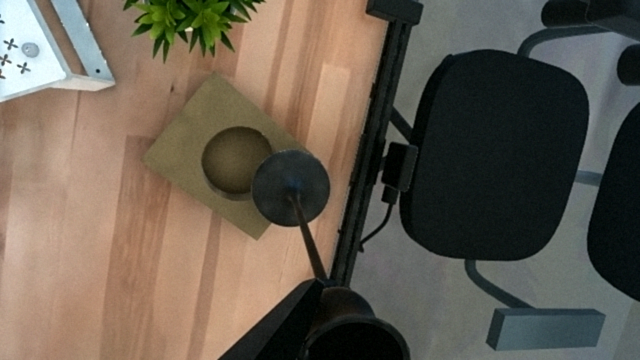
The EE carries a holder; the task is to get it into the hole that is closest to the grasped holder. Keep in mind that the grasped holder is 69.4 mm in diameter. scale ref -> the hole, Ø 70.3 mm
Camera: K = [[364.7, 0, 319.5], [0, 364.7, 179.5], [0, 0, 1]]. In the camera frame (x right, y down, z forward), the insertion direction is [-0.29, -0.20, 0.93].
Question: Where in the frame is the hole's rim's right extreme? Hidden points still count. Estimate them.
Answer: (278,162)
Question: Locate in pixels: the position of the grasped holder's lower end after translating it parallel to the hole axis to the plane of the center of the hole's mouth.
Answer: (283,180)
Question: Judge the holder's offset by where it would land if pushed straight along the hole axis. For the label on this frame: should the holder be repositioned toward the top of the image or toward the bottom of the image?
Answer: Top
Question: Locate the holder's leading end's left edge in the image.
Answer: (251,190)
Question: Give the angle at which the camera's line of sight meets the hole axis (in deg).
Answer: 11
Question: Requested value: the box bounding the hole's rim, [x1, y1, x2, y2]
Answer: [201, 126, 278, 201]
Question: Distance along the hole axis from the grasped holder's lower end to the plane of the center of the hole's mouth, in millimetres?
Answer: Hard to tell when looking along the axis: probably 8 to 44 mm. A side view would help.
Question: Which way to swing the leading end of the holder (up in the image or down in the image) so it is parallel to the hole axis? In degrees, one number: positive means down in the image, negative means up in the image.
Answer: -1
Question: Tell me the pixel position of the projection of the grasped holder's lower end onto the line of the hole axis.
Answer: (244,171)
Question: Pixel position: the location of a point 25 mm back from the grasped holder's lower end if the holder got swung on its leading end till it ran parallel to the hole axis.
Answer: (298,195)
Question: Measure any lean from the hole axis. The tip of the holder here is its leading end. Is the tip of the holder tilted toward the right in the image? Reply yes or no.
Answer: yes
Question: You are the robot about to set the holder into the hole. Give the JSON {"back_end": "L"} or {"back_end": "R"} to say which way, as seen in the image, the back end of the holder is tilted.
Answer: {"back_end": "L"}
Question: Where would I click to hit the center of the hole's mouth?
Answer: (240,164)
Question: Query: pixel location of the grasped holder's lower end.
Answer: (291,188)
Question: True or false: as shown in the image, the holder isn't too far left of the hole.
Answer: True
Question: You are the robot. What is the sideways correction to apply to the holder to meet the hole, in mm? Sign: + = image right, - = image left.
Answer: -40.0 mm
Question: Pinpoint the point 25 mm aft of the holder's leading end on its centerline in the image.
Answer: (293,195)
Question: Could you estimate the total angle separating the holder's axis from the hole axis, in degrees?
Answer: 9
